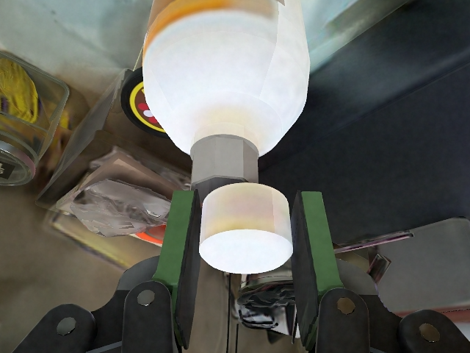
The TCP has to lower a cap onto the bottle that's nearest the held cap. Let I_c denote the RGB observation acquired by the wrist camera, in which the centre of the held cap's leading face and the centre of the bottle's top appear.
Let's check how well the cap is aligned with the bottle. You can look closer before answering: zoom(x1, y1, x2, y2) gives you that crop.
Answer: zoom(110, 100, 310, 300)
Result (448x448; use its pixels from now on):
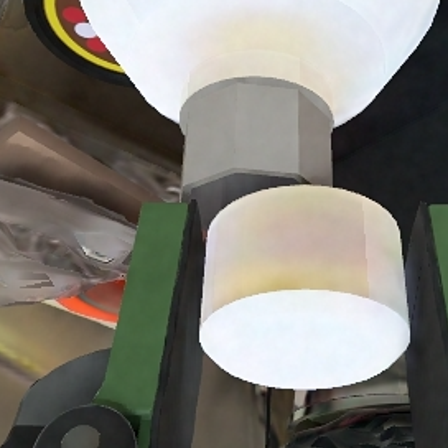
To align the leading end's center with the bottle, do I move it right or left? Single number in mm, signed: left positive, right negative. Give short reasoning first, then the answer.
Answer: Leading end at (303, 242), bottle at (253, 208)
Gap along the axis ≈ 5.8 mm
Pushed straight on, it lands at (303, 212)
Its miss has a component of 49.4 px right
Scale that way ≈ 5.7 px/mm
Offset = 49.4 / 5.7 = 8.7 mm
Answer: 8.7
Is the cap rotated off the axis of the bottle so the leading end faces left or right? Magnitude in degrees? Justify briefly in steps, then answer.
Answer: Leading end at (303, 242)
20 mm back along its center line: (304, 350)
If it were straight, that would be at (303, 355)
The difference has a component of 0.4 px right
At about 6.36 px/mm, that's 0.4 / 6.36 = 0.1 mm
Its rear end leans asin(0.1 / 20) = 0° that way
Answer: 0 degrees
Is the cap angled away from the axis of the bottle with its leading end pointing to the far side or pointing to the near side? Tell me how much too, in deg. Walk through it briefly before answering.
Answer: If it were straight, the cap would be seen about 64° from end-on
It's seen about 57° from end-on
Its rear end leans 64 - 57 = 7° to the near side, so its leading end points to the far side
Answer: 7 degrees to the far side
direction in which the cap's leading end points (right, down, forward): [0.01, -0.79, 0.61]
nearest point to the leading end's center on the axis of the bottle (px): (252, 238)
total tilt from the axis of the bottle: 6 degrees
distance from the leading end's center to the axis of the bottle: 8.7 mm
